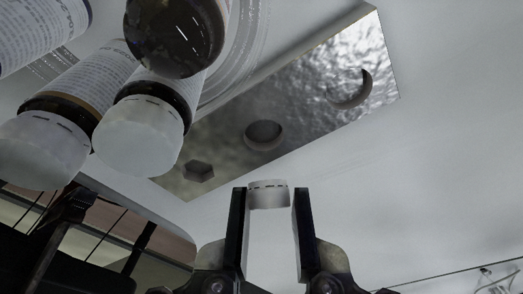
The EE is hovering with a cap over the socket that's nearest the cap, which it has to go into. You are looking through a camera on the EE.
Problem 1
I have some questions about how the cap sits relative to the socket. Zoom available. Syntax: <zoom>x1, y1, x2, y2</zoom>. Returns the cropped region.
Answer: <zoom>190, 70, 350, 230</zoom>
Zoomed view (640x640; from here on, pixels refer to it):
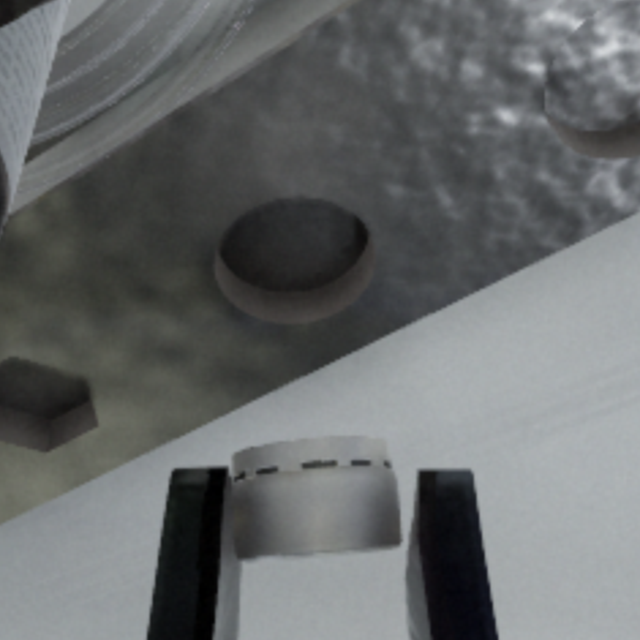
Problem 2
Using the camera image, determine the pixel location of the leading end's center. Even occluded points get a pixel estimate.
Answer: (309,449)
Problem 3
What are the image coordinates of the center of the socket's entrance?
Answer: (295,264)
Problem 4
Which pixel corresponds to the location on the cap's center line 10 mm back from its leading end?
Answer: (316,526)
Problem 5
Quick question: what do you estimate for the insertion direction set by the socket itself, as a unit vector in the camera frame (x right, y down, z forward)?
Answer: [-0.06, -0.66, 0.75]
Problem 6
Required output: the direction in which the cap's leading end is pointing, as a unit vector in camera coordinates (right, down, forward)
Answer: [-0.09, -0.95, 0.29]
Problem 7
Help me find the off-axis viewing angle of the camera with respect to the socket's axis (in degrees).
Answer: 39.1 deg
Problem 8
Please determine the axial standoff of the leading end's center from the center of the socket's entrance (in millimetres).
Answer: 36.1 mm
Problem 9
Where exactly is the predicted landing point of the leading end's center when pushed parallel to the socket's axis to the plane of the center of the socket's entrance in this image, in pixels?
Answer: (292,275)
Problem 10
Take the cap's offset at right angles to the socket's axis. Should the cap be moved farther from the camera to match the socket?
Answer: No
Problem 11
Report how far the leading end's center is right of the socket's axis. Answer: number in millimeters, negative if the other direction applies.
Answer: -0.6
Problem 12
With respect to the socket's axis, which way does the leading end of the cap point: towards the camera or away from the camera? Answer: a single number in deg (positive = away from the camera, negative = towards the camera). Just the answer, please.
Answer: -31.6
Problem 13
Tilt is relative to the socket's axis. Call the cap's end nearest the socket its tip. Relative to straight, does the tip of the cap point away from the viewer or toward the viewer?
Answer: toward
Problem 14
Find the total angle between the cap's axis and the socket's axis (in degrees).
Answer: 31.6 deg
